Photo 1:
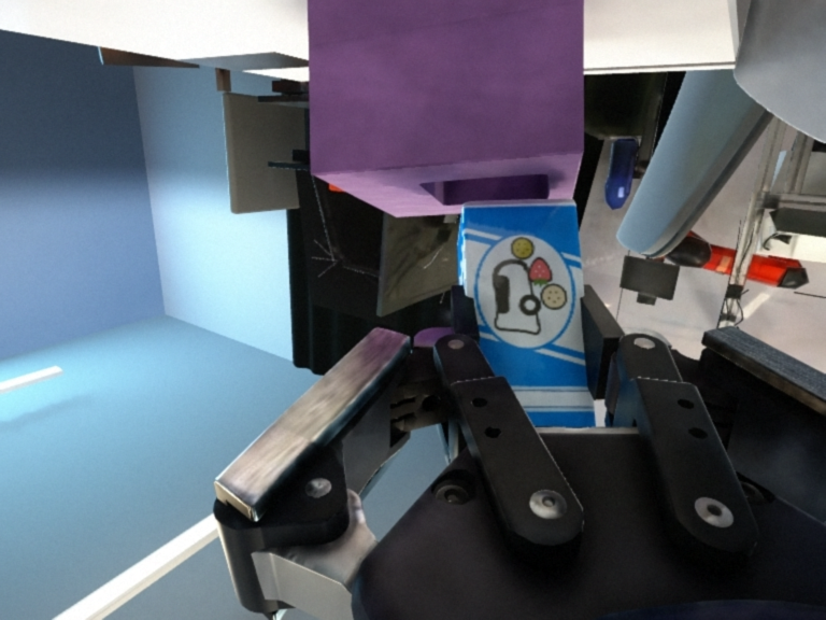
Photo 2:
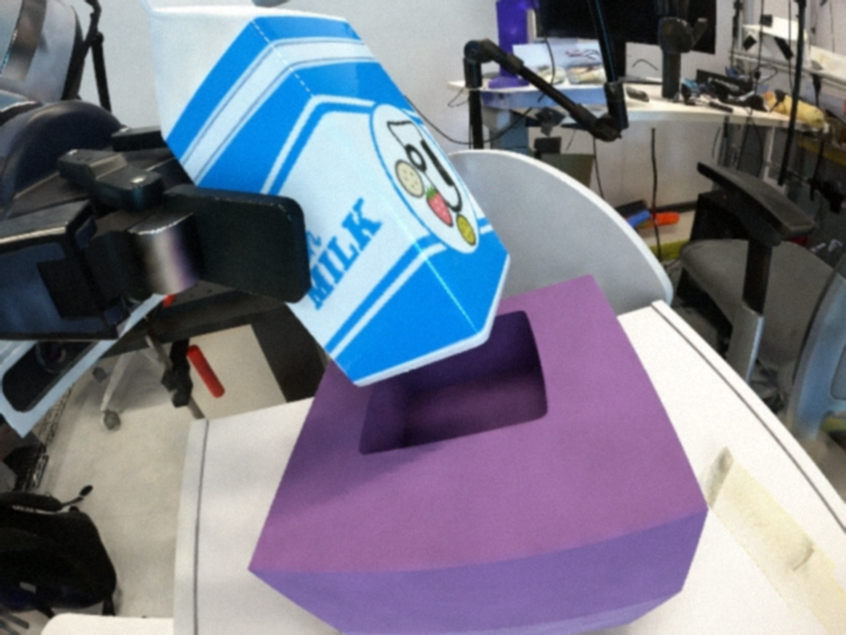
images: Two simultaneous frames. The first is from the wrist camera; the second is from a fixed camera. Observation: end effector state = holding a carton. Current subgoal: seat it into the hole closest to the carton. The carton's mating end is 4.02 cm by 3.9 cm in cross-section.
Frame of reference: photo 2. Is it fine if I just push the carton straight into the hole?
Not yet. Tilt the carton's back end 12° to the right and 7° toward the viewer, pivoting on its leading end. Turn it 13° anticlockwise, as seen from its back end. Shift the carton 2 mm to the left and 7 mm toward the viewer. Then push it straight in.
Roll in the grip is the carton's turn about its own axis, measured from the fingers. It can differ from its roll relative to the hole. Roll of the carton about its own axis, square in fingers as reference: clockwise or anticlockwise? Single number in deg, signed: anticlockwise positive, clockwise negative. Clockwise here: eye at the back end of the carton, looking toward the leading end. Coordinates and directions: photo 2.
0
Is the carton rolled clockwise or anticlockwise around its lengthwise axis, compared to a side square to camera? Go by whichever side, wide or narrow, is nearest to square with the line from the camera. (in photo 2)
Clockwise
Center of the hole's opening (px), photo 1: [489, 192]
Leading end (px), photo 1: [510, 220]
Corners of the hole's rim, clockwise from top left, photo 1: [416, 182], [550, 172], [550, 199], [444, 206]
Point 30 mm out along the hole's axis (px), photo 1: [489, 271]
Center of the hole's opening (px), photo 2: [450, 374]
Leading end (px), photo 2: [439, 322]
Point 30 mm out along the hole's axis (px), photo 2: [405, 272]
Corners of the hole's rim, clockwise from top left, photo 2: [383, 346], [527, 306], [552, 415], [354, 456]
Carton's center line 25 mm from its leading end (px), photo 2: [381, 243]
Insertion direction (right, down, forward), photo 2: [0.36, 0.81, 0.46]
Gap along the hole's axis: 11 mm
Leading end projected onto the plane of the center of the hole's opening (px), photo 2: [453, 355]
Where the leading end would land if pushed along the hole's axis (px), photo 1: [510, 190]
